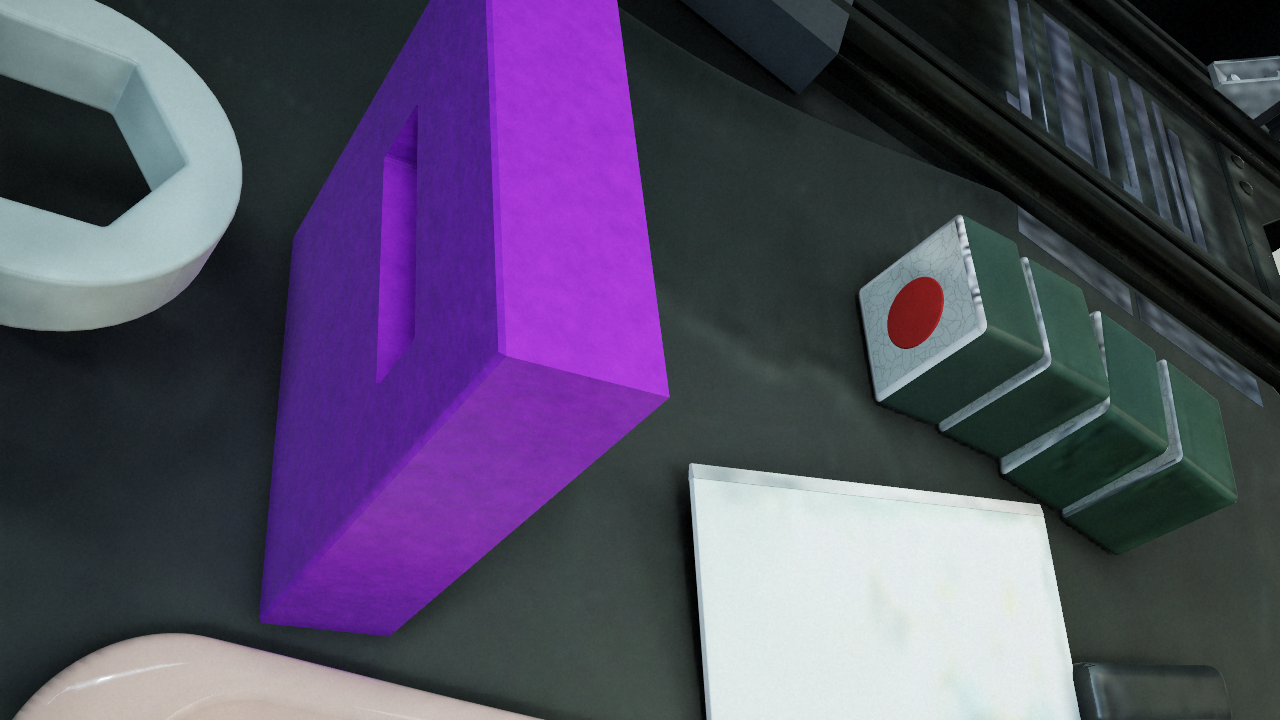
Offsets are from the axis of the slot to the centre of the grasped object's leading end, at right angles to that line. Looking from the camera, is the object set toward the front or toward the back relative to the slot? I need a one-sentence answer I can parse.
It is set toward the front.

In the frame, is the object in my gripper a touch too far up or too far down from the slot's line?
down

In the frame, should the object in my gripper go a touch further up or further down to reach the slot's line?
up

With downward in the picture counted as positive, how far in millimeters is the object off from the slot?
+2.5 mm

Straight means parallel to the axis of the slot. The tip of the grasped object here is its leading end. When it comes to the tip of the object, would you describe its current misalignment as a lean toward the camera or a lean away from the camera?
Away

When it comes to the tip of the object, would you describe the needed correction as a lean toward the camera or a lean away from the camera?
Toward

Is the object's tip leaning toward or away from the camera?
It's leaning away from the camera.

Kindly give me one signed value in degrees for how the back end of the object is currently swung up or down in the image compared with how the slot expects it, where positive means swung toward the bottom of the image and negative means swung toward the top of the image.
-3°
